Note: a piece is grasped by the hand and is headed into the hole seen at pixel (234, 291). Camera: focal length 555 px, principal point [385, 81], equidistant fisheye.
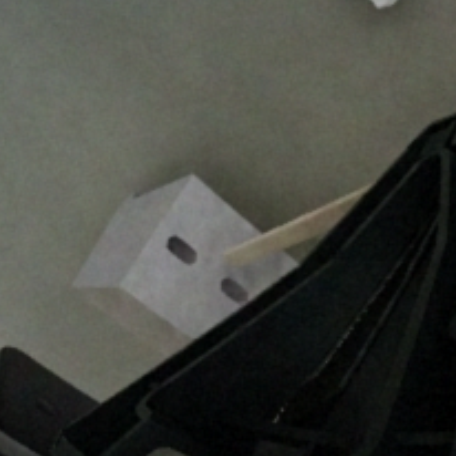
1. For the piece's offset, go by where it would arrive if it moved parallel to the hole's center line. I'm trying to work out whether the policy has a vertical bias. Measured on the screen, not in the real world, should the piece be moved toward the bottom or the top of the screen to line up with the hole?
Bottom
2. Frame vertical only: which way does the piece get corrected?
Toward the bottom
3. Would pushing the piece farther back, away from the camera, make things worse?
No
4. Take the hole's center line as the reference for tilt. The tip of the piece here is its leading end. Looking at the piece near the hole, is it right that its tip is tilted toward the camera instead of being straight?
Yes
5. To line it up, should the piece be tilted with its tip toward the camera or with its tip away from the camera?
Tilt it 9° with its tip away from the camera.
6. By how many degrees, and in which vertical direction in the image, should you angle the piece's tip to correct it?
10° up
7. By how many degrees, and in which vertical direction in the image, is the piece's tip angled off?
10° down
